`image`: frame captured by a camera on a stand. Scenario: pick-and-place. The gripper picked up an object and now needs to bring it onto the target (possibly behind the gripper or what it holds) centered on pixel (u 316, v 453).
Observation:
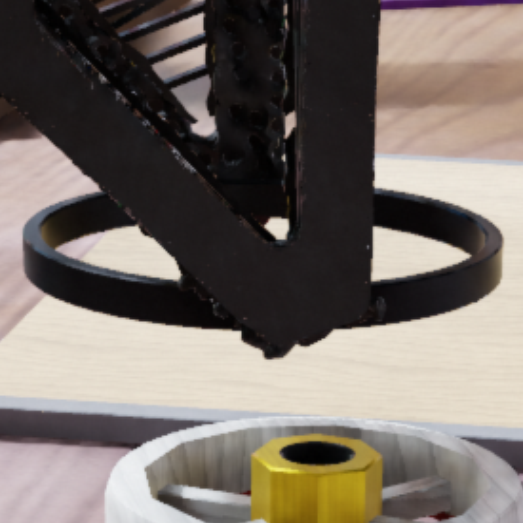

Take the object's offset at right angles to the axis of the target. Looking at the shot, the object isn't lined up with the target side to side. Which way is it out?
Left

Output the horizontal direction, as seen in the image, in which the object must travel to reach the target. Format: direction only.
right
